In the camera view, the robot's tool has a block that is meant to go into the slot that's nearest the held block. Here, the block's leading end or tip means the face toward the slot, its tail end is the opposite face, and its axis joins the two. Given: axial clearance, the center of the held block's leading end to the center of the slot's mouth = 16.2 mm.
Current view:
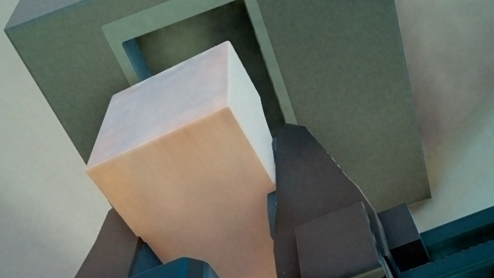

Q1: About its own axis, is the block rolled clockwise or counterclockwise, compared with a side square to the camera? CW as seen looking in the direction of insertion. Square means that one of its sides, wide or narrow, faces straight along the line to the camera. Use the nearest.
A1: Counterclockwise

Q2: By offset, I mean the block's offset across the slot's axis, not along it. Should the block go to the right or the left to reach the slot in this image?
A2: The right

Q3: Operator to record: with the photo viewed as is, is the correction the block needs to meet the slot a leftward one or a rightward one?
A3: Rightward

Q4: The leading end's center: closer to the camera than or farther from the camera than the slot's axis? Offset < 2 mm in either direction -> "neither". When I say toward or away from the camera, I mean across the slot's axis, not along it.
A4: Farther

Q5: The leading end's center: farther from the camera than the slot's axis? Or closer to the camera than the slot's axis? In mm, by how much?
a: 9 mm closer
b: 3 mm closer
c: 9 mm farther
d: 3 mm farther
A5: d

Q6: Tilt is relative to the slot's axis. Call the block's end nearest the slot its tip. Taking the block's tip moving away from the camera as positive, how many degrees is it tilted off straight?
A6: 2°

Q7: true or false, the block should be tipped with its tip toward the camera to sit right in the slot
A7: true

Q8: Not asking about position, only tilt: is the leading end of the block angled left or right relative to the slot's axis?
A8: Right

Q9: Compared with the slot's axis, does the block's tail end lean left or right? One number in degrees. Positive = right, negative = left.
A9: -6

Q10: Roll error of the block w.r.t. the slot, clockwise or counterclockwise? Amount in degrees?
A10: Counterclockwise, 8°

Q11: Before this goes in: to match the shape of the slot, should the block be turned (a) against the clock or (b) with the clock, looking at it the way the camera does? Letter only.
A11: b

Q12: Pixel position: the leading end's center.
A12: (232, 170)

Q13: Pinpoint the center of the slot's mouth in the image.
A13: (226, 125)

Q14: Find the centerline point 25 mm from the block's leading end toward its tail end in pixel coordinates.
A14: (233, 240)

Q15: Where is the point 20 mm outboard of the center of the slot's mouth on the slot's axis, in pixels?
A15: (235, 169)

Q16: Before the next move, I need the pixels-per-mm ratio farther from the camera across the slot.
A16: 3.3

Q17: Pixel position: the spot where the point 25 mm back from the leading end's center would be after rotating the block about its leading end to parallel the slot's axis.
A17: (247, 240)

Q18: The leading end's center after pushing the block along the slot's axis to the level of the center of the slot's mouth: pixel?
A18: (225, 135)

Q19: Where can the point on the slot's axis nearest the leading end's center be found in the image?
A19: (233, 160)
